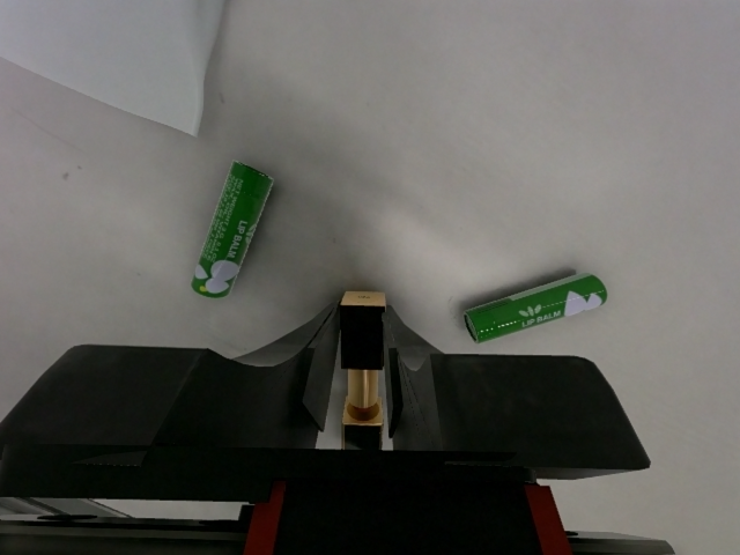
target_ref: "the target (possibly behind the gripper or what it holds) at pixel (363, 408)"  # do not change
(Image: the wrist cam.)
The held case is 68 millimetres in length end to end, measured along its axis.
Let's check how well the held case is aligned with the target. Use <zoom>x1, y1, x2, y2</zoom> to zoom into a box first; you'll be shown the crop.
<zoom>300, 290, 440, 430</zoom>
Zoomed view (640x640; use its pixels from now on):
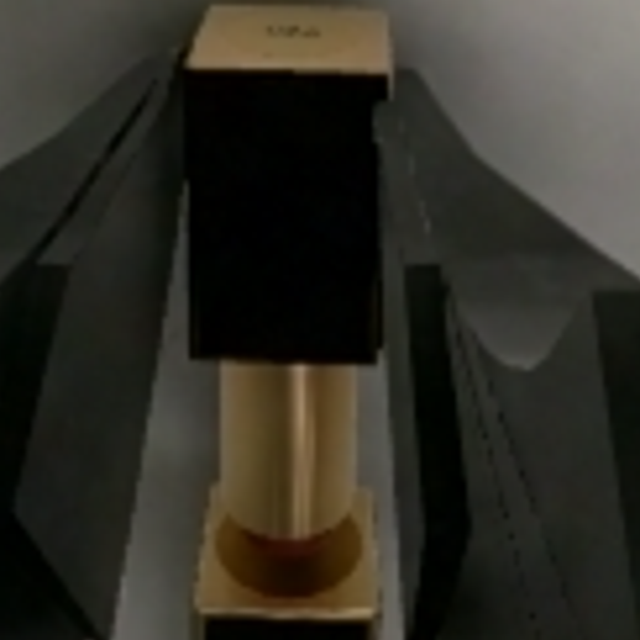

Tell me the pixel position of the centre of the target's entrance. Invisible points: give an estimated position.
(289, 541)

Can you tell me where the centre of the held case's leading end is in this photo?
(287, 525)

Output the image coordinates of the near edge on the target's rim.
(287, 598)

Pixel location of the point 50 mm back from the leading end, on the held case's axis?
(291, 175)

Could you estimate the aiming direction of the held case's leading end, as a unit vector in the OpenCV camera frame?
[-0.02, 0.97, 0.25]

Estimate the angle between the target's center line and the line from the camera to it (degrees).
50°

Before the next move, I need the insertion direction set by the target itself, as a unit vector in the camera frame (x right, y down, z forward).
[-0.03, 0.97, 0.23]

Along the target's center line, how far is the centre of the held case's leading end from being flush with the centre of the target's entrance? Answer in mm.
1 mm

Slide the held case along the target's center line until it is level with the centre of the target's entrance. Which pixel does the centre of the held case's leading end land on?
(287, 532)

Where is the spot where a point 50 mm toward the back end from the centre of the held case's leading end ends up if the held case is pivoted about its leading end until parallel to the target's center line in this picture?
(297, 173)

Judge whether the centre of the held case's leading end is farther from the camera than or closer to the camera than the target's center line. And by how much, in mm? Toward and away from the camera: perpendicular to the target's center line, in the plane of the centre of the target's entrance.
Farther, 2 mm

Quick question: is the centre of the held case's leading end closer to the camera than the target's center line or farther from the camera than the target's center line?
Farther

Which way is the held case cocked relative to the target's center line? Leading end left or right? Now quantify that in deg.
Right, 1°
